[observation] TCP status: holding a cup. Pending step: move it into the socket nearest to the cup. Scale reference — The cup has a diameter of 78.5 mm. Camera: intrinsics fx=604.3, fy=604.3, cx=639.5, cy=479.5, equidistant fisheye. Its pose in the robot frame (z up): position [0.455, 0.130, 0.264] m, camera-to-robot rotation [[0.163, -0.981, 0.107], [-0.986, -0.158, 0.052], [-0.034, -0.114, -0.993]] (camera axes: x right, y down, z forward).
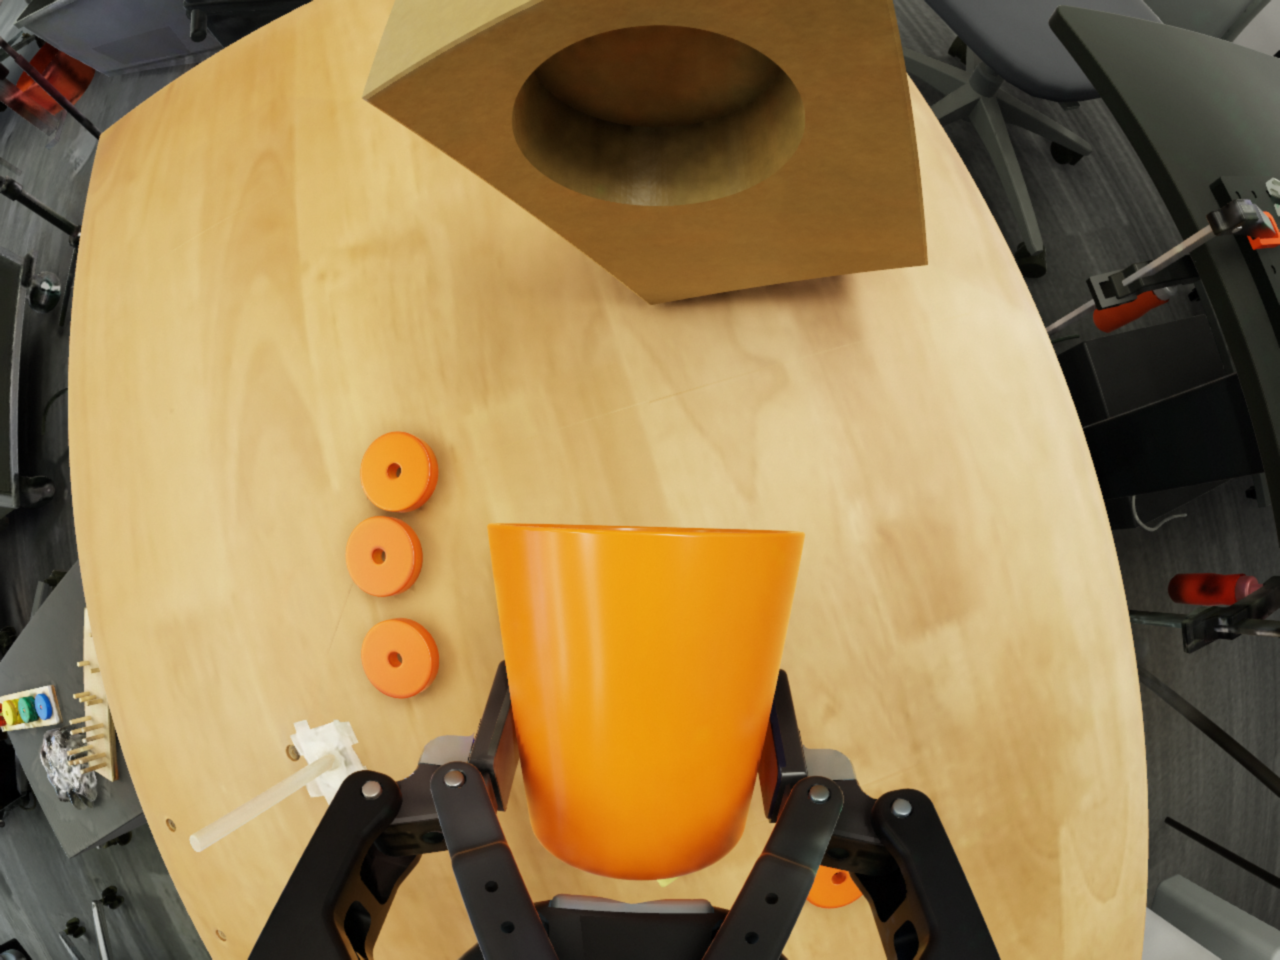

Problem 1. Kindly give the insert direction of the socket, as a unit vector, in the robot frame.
[0.99, 0.16, 0.00]
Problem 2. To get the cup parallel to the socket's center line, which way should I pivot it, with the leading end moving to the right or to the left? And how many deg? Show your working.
Leading end at [646, 528]
50 mm back along its center line: [640, 720]
If it were straight, that would be at [645, 723]
The difference has a component of 5.0 px to the left
At about 3.91 px/mm, that's 5.0 / 3.91 = 1.3 mm
Its back end leans asin(1.3 / 50) = 1° that way, so its leading end points to the right
=> left, 1 degree
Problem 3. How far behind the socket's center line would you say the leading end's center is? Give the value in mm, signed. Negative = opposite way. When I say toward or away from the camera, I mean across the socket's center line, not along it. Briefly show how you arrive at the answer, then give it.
Leading end at [646, 528], socket at [658, 131]
Gap along the axis ≈ 106.8 mm
Pushed straight in, it lands at [646, 163]
Its miss has a component of 32.0 px away from the viewer
Scale that way ≈ 2.05 px/mm
Offset = 32.0 / 2.05 = 15.6 mm
=> +15.6
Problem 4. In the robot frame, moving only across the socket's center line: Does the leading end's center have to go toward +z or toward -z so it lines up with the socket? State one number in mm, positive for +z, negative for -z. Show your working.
Move to the right ≈ 3.6 mm, along [0.16, -0.99, -0.01]
Move away from the viewer ≈ -15.6 mm, along [0.00, 0.01, -1.00]
z: 3.6 × -0.01 + -15.6 × -1.0 = 15.6 mm
=> +15.6
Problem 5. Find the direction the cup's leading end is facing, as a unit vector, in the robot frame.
[0.99, 0.13, 0.05]
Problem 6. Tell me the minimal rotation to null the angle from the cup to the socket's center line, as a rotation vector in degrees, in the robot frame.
[0, 3, 2]
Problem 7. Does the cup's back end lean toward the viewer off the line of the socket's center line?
no
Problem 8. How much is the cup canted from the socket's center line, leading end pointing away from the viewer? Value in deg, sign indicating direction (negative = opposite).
-3
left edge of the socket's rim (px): [514, 137]
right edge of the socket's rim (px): [802, 137]
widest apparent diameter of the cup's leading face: 317 px
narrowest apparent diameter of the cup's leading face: 6 px
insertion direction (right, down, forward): [0.00, -0.99, 0.11]
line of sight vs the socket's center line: 50 degrees
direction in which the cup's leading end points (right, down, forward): [0.03, -1.00, 0.07]
